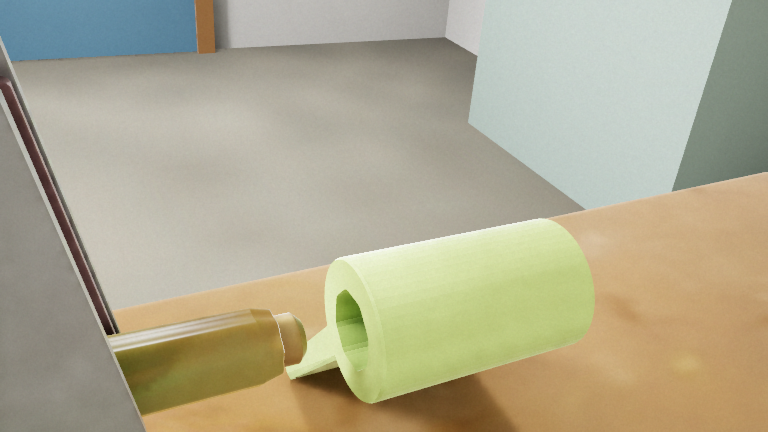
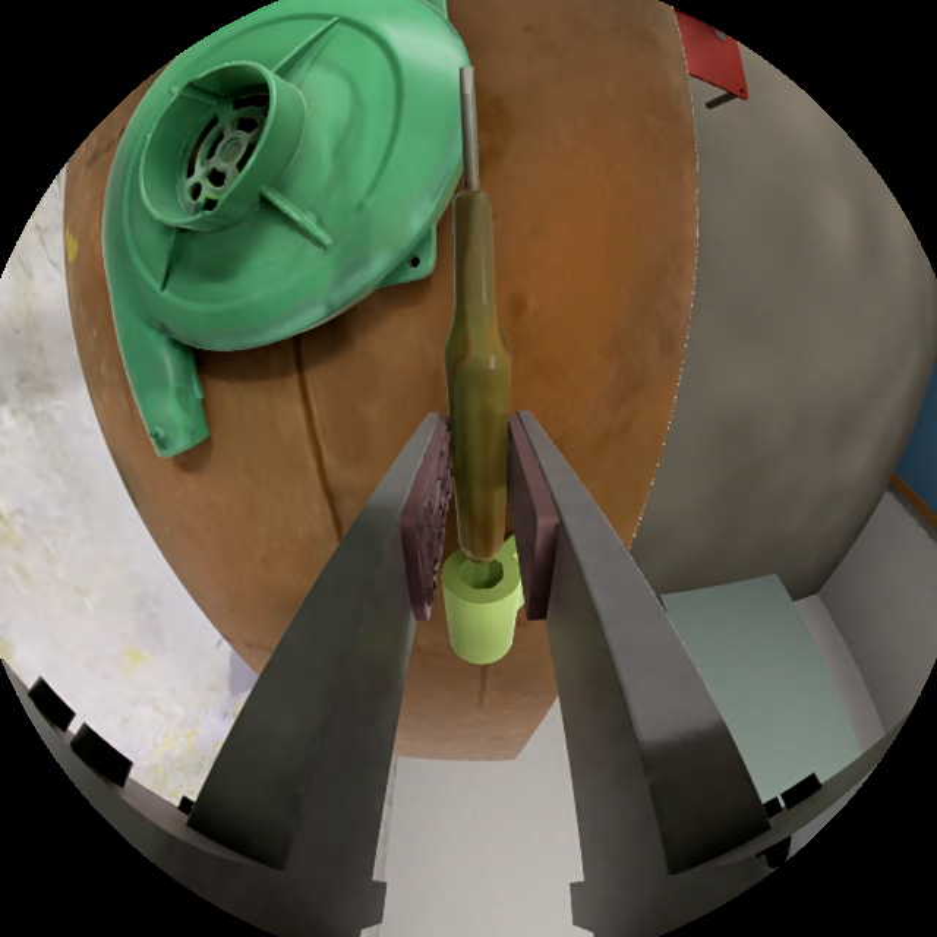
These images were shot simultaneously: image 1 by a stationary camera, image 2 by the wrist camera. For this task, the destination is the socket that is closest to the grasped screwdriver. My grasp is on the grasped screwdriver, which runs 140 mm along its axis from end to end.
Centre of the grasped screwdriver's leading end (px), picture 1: [300, 336]
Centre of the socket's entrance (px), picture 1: [351, 330]
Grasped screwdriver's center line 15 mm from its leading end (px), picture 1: [224, 354]
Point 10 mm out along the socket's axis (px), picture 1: [304, 341]
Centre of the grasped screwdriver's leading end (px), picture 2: [481, 555]
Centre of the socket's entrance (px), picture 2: [481, 571]
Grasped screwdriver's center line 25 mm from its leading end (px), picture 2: [480, 500]
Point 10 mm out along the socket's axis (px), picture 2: [481, 553]
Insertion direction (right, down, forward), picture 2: [0.02, 0.83, 0.55]
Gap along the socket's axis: 11 mm
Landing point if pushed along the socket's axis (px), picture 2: [481, 575]
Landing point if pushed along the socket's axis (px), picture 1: [351, 324]
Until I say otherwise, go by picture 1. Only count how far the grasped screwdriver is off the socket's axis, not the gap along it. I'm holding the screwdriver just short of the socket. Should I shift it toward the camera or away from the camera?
I should shift it away from the camera.
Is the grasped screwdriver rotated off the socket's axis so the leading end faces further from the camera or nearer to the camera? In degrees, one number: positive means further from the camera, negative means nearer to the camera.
+1
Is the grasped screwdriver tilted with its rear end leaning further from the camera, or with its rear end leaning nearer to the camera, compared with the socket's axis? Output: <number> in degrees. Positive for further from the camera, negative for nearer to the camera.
-1
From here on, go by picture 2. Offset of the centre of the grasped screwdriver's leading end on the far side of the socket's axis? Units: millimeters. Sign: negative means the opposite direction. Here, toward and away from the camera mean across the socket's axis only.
-2
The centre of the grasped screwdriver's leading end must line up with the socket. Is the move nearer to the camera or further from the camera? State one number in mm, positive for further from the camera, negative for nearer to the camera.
+2
